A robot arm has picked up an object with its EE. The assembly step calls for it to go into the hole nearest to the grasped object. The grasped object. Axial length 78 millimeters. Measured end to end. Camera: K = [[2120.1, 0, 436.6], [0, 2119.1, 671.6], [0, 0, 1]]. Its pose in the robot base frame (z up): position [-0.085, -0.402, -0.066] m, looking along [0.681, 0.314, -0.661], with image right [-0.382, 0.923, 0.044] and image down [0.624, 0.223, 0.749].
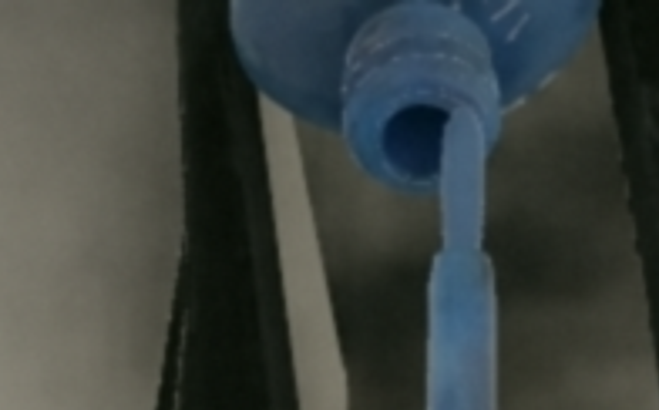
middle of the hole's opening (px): [422, 140]
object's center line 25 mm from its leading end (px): [461, 396]
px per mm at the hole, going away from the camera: 10.7
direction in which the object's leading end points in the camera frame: [0.01, -0.93, 0.38]
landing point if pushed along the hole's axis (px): [461, 96]
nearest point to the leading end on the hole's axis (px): [423, 156]
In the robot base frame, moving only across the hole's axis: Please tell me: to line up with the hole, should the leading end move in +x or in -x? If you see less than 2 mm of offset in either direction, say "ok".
+x
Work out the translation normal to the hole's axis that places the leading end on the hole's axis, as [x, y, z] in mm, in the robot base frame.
[4.8, -1.3, 0.0]
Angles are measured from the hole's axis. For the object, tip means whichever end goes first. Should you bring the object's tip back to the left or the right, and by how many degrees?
The left, 4°
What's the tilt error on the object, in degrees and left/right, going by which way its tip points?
4° right
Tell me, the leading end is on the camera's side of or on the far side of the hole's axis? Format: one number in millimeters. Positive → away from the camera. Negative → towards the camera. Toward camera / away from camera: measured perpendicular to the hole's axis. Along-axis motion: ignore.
-4
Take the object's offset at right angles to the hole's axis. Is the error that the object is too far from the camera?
No
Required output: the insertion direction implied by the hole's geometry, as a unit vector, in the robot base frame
[0.00, 0.00, -1.00]
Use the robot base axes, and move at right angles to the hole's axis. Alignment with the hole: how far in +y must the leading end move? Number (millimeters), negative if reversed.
-1
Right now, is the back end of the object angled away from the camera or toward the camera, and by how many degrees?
Away from the camera, 19 degrees
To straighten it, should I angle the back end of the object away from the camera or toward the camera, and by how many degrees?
Toward the camera, 19 degrees
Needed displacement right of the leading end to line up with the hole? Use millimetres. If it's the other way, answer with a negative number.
-3
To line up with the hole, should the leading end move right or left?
left
